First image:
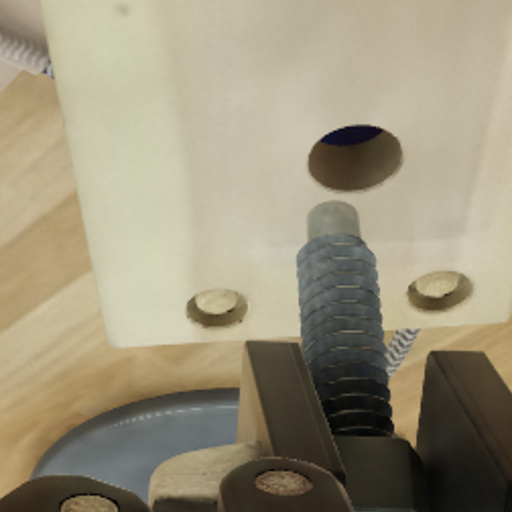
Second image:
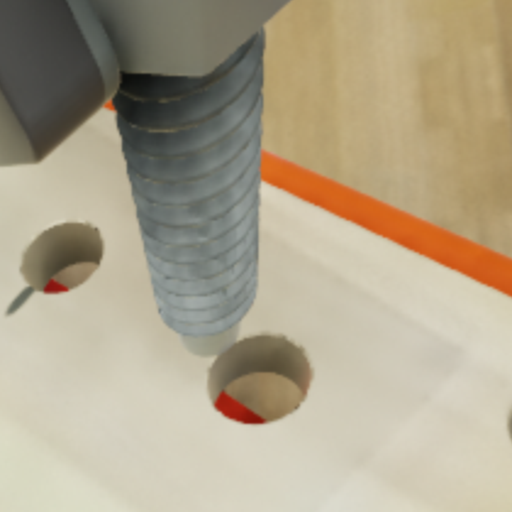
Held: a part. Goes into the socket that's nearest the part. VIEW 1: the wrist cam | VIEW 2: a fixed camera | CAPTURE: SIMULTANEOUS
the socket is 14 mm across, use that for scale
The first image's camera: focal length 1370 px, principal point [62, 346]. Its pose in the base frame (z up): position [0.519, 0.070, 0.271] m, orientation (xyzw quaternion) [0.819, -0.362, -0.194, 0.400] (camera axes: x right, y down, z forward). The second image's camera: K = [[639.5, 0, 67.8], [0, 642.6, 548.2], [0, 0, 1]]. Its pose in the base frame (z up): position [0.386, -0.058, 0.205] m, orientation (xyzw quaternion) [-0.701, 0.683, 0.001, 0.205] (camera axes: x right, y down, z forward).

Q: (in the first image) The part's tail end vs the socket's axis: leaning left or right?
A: Left
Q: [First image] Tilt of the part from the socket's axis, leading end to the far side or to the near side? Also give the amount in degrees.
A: 3.0 degrees to the near side
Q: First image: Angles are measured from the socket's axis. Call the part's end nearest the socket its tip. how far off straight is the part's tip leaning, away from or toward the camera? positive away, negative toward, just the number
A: -3.0°
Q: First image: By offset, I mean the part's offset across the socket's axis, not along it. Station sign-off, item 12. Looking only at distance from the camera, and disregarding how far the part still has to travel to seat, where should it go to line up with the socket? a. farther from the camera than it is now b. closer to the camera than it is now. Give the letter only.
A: a
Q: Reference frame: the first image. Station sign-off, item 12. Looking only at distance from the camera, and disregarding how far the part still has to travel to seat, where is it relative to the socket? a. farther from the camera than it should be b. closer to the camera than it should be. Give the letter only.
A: b
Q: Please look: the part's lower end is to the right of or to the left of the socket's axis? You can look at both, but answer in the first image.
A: Left
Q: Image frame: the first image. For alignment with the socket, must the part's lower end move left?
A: No
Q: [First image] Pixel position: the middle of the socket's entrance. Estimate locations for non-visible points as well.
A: [354, 160]
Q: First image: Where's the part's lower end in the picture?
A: [332, 215]
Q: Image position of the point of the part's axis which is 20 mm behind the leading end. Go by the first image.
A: [341, 330]
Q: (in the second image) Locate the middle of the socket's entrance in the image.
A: [258, 377]
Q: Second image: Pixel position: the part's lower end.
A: [209, 331]
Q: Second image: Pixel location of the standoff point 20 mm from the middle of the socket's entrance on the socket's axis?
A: [256, 282]
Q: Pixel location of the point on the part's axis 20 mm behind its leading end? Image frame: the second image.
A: [198, 212]
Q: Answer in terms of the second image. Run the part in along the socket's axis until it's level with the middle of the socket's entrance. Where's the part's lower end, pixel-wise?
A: [216, 390]
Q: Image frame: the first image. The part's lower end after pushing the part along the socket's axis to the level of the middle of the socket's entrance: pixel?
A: [323, 146]
